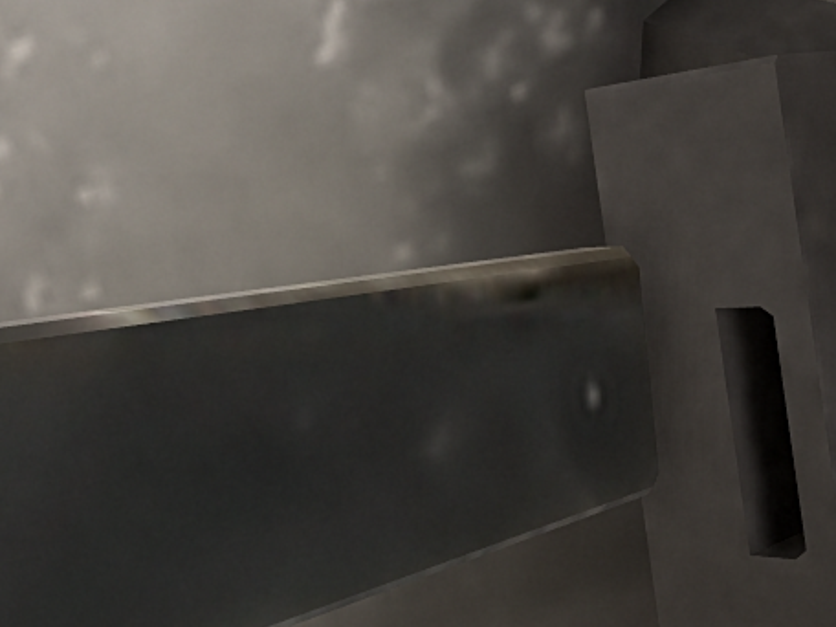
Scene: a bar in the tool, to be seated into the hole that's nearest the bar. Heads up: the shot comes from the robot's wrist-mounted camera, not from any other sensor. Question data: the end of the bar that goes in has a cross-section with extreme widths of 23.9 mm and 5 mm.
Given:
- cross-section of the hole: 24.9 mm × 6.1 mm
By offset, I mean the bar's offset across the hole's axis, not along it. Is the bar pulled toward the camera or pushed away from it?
pushed

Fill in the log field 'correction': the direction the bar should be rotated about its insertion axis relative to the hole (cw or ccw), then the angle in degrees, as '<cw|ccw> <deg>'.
ccw 2

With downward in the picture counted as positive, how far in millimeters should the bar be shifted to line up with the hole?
+10 mm

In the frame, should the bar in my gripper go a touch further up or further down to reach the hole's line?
down

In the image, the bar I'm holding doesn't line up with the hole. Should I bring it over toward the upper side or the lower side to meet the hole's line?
lower
